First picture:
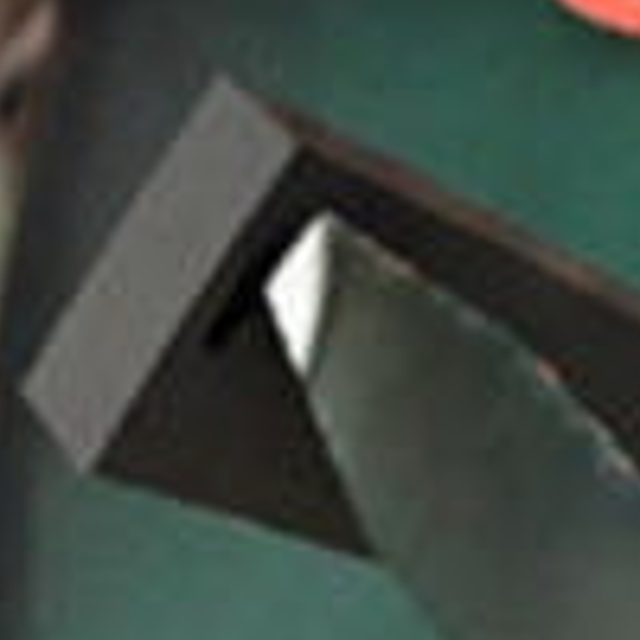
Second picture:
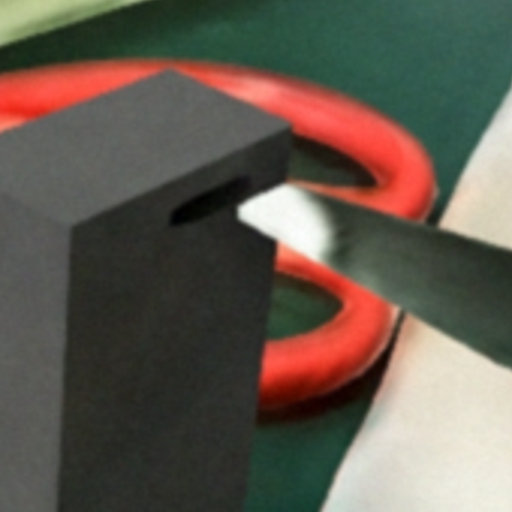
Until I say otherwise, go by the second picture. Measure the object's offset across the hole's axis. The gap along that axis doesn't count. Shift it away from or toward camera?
Toward
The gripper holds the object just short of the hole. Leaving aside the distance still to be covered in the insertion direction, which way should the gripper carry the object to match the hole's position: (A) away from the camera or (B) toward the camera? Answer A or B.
B
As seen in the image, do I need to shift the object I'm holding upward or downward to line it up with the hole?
downward
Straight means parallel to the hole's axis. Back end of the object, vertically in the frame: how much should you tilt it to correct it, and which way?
2.4°, down
